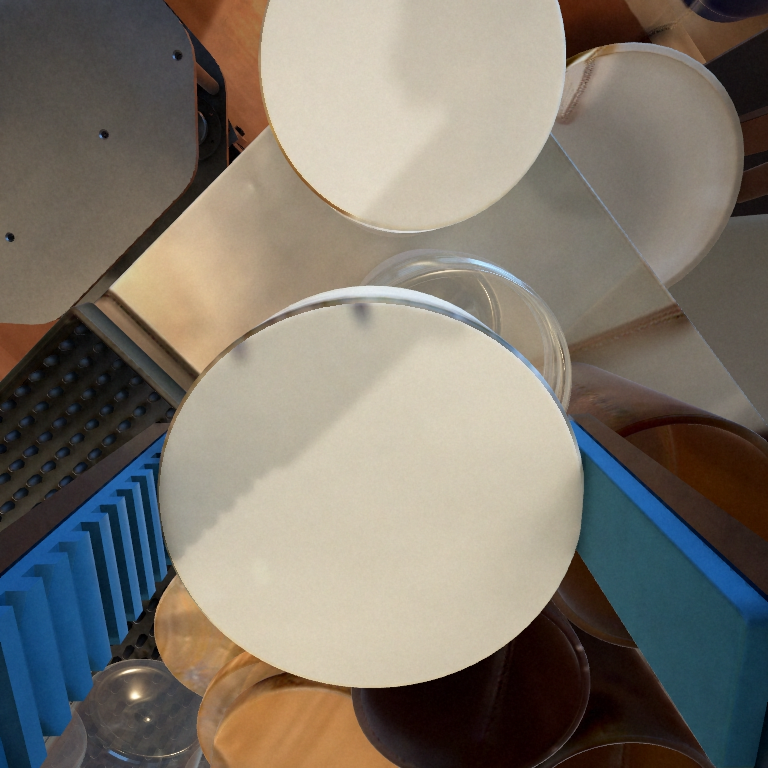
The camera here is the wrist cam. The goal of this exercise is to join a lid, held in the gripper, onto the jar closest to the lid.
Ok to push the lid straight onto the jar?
Not yet. Move the lid 19.1 mm right. Then guide it straight on.
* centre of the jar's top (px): [454, 388]
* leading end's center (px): [373, 458]
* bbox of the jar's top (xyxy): [336, 267, 572, 495]
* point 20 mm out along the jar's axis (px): [467, 414]
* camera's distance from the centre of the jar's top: 12.6 cm
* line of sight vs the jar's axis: 17°
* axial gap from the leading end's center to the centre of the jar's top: 31.4 mm
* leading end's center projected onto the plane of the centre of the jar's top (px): [375, 406]
